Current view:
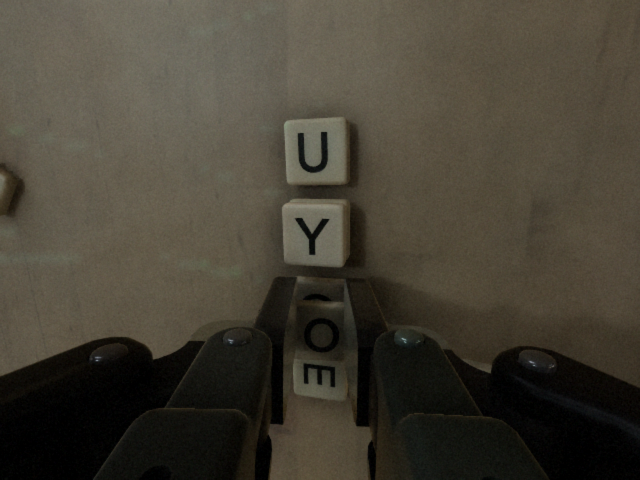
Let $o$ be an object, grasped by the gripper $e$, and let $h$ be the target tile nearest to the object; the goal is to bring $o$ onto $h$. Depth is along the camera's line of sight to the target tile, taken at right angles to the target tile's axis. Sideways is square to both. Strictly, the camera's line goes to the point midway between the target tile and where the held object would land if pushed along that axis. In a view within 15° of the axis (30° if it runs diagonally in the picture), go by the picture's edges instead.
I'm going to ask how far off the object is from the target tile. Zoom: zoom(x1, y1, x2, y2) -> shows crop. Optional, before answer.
zoom(240, 260, 390, 410)
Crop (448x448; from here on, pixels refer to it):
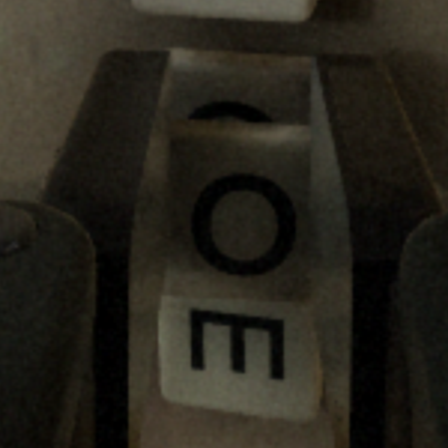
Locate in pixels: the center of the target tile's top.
[233, 147]
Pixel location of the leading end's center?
[242, 202]
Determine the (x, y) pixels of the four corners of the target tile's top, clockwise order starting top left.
[146, 59], [320, 70], [319, 234], [152, 217]
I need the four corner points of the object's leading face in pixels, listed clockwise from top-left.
[155, 116], [336, 125], [326, 285], [154, 275]
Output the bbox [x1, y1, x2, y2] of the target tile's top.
[146, 59, 320, 234]
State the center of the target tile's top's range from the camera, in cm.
11.0 cm
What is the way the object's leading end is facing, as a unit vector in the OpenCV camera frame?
[0.05, -0.24, 0.97]
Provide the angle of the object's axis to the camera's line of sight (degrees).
29
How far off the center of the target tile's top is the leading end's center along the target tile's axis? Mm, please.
3 mm
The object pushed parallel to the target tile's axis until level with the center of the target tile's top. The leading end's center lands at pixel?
[248, 190]
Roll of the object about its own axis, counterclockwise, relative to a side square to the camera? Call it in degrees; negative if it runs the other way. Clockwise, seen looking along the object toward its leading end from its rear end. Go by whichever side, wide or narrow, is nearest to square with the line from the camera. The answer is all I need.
3
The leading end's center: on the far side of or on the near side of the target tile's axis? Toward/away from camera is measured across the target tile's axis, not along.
Far side
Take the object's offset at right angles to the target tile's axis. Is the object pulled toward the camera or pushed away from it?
pushed
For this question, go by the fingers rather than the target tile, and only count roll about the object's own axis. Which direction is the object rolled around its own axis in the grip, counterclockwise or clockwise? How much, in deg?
0°
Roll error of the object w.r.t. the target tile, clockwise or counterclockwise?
Clockwise
